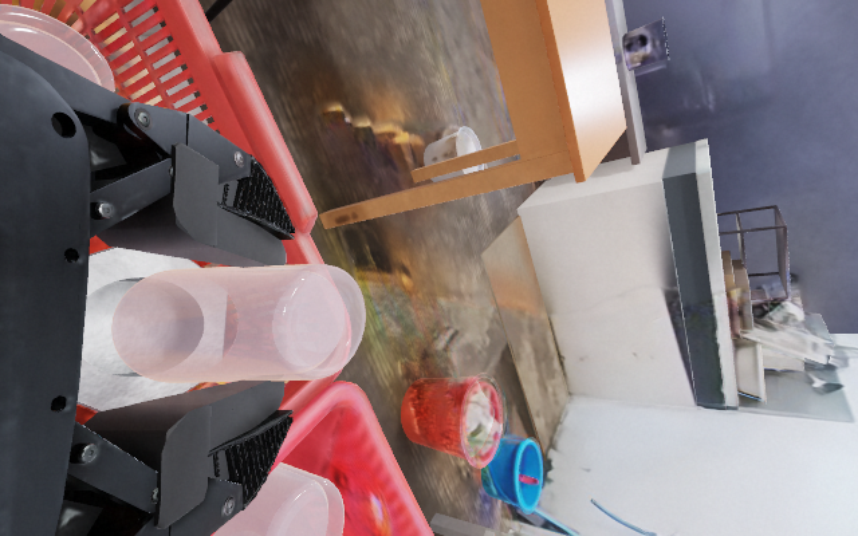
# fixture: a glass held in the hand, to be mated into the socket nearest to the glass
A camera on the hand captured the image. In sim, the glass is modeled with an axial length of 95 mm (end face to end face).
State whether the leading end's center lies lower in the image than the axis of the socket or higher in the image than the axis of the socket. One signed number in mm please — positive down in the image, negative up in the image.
0
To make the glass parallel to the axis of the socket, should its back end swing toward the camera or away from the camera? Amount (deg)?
10° toward
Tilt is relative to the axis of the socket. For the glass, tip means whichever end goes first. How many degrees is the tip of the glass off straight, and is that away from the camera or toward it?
10°, toward the camera
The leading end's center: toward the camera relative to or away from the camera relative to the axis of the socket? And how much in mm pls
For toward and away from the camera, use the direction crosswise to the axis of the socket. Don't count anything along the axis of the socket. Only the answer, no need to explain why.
3 mm toward
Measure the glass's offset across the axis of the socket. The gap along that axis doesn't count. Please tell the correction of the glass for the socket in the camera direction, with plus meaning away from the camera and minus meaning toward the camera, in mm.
+3 mm
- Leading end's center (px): (183, 324)
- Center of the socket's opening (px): (145, 326)
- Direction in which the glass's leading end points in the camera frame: [-0.90, 0.07, 0.43]
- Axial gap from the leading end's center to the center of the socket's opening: 58 mm
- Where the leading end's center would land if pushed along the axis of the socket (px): (138, 326)
